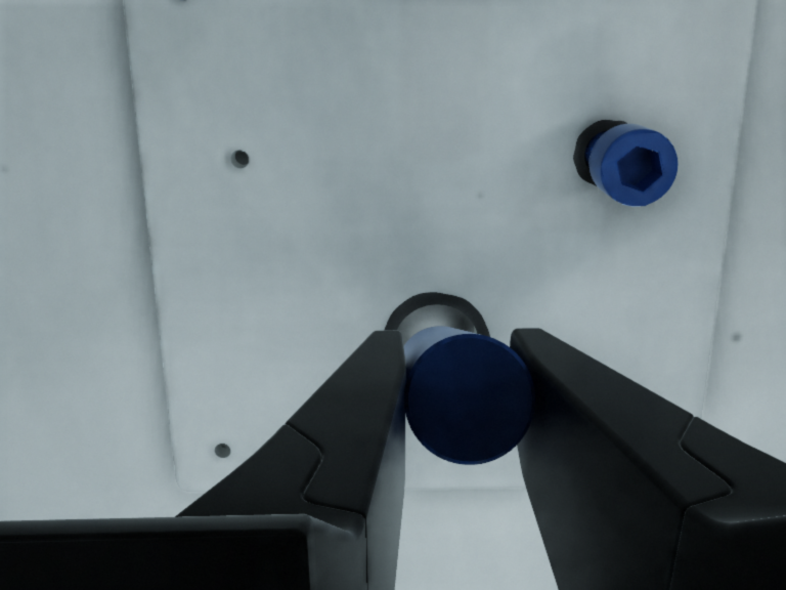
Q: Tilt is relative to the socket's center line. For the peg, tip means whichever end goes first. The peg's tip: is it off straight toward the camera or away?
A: Away, by 19.5°.
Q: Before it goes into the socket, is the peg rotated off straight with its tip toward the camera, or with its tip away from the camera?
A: It's rotated with its tip away from the camera.
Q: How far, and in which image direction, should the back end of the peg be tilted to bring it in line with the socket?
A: 3.5° to the left
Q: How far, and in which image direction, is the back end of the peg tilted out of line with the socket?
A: 3.5° to the right
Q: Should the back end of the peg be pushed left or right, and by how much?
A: Left, 3.5°
